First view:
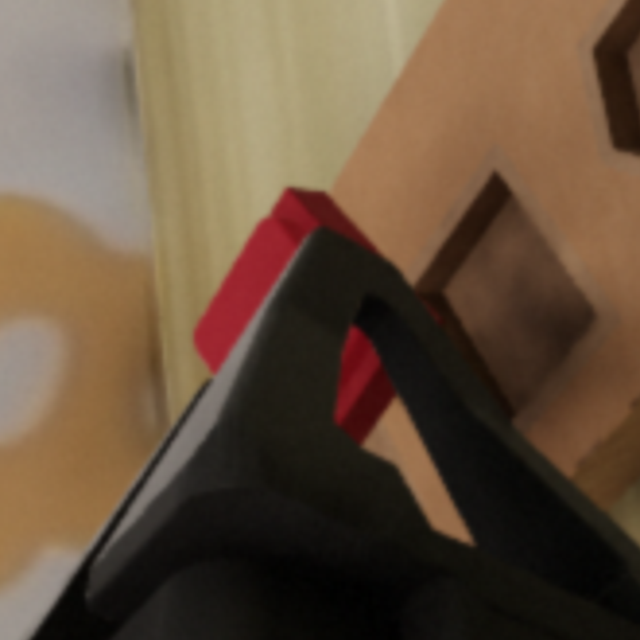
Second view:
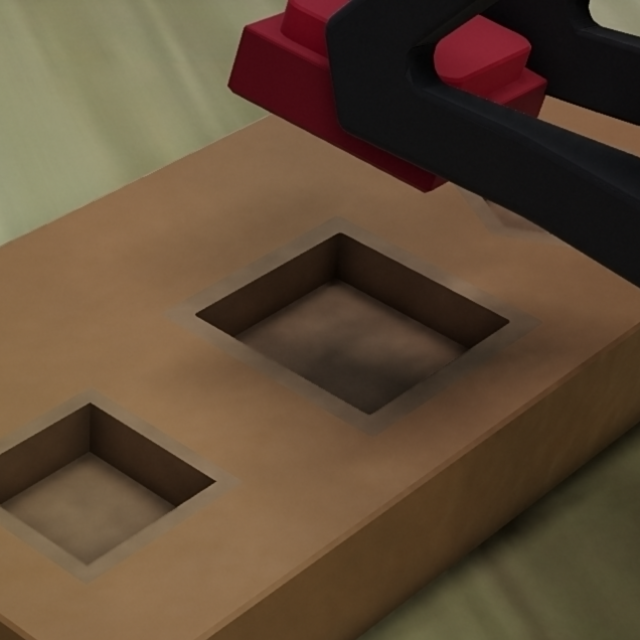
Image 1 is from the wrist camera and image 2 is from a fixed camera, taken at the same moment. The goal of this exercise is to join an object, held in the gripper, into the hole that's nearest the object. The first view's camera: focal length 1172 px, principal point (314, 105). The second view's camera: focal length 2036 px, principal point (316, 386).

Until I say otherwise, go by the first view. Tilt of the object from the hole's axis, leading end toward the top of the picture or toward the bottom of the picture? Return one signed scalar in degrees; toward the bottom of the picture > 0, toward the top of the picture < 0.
2
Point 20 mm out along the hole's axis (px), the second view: (366, 201)
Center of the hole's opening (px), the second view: (353, 318)
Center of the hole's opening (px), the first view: (495, 303)
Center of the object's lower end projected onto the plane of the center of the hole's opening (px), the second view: (358, 329)
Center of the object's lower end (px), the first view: (333, 332)
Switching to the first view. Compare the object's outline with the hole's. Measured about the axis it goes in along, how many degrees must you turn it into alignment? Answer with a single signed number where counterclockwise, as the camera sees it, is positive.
-9 degrees
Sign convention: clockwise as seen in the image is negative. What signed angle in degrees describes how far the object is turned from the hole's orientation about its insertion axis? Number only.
9
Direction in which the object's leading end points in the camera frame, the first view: [0.68, 0.13, 0.72]
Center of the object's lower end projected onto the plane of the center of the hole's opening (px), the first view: (496, 321)
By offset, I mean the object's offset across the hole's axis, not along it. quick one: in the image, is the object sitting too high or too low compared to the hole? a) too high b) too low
b
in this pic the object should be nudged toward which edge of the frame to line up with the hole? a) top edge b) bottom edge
a
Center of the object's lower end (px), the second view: (381, 116)
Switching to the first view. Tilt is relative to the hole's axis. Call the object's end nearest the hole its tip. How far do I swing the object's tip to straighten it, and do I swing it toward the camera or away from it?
12°, toward the camera
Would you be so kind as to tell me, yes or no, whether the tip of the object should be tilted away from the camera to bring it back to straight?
No
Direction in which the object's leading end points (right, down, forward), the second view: [-0.28, 0.82, 0.50]
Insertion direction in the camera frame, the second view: [-0.08, 0.80, 0.59]
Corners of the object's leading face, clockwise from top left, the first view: (326, 190), (448, 323), (340, 482), (235, 339)
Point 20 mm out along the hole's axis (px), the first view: (407, 308)
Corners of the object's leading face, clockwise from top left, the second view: (224, 91), (341, 44), (530, 140), (427, 197)
